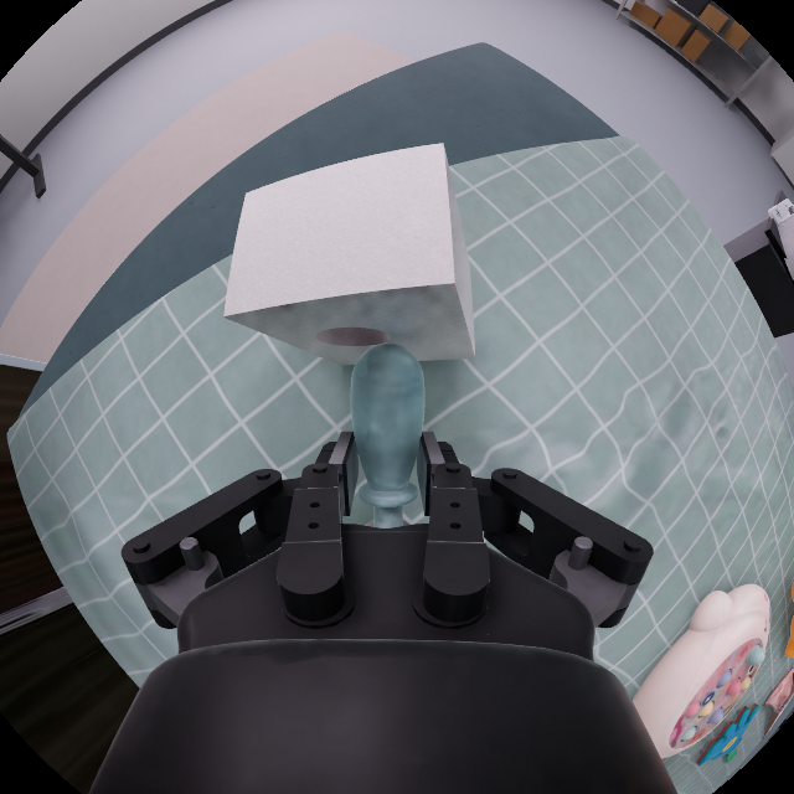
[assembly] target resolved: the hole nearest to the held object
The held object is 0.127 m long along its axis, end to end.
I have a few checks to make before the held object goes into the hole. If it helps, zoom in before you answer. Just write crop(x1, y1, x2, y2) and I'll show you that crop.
crop(260, 310, 600, 650)
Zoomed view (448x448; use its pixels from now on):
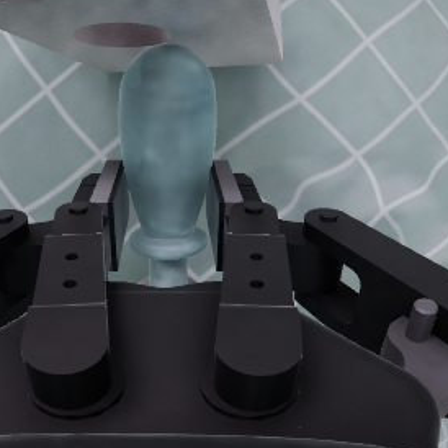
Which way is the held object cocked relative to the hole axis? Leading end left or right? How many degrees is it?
0.7° left
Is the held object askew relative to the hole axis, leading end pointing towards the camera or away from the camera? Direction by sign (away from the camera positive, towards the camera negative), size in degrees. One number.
-8.8
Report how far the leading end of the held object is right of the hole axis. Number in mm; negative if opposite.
14.9
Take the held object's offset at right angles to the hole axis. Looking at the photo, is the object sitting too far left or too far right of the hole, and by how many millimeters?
Too far right, 14.9 mm
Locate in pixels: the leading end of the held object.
(167, 43)
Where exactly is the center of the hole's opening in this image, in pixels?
(121, 36)
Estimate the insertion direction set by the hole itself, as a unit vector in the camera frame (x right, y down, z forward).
[0.00, -1.00, 0.09]
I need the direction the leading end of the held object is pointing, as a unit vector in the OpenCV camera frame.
[0.00, -1.00, -0.06]
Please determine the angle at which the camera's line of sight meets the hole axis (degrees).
74.9
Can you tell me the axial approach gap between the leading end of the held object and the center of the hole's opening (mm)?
2.4
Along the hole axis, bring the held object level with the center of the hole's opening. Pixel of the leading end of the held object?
(167, 36)
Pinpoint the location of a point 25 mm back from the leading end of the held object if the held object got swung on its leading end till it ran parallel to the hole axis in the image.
(167, 120)
